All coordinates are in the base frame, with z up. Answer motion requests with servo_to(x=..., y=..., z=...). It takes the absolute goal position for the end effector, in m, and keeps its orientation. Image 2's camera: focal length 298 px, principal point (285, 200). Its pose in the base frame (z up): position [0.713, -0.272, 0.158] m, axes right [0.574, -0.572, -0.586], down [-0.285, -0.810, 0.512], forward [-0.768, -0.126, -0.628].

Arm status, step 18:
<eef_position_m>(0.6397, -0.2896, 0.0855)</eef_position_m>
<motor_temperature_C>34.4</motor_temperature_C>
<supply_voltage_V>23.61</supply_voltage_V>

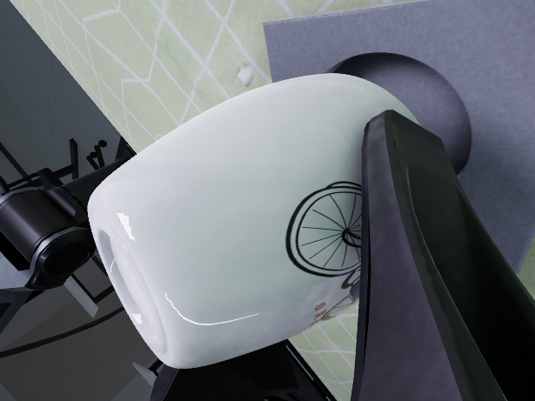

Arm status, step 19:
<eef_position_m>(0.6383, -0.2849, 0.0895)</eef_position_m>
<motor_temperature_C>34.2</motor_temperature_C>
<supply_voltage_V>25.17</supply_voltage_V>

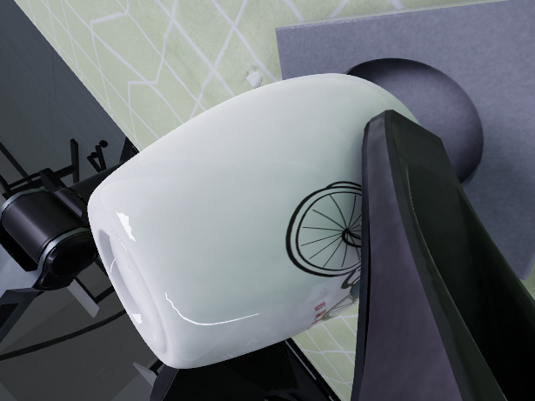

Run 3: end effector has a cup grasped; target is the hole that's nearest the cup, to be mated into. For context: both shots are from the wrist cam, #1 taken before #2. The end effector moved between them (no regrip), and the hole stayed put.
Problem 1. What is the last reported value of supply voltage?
25.17 V
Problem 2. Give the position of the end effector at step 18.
(0.6397, -0.2896, 0.0855)
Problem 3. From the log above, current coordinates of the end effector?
(0.6383, -0.2849, 0.0895)
